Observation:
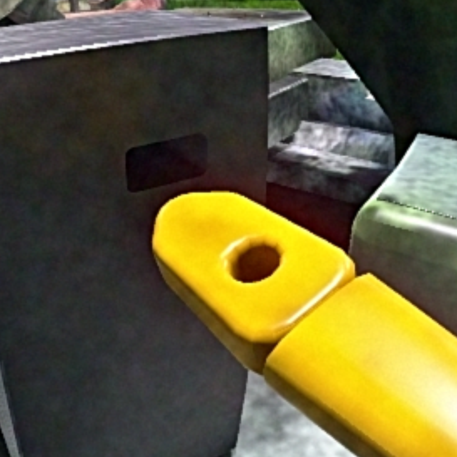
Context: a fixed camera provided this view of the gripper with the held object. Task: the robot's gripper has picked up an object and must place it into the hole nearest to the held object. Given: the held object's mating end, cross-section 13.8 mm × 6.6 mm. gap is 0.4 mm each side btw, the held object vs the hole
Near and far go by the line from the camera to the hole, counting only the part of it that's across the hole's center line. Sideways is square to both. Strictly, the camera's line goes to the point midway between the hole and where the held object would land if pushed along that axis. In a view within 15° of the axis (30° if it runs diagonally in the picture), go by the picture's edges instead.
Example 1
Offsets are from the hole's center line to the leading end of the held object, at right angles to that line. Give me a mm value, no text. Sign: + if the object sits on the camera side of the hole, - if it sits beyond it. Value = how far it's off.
4.8

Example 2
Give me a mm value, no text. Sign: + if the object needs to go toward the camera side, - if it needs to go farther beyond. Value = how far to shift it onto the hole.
-4.8

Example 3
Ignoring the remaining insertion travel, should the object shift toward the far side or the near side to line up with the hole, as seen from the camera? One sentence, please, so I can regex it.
It should shift toward the far side.

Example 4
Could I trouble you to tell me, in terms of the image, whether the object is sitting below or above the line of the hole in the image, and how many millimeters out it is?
Below, 5.7 mm

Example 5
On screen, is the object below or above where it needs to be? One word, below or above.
below

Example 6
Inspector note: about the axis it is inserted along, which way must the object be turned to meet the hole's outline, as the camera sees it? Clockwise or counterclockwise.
clockwise

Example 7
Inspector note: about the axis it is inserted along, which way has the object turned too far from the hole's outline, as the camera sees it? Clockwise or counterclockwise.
counterclockwise

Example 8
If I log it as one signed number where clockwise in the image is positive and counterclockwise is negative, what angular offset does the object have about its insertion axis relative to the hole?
-19°
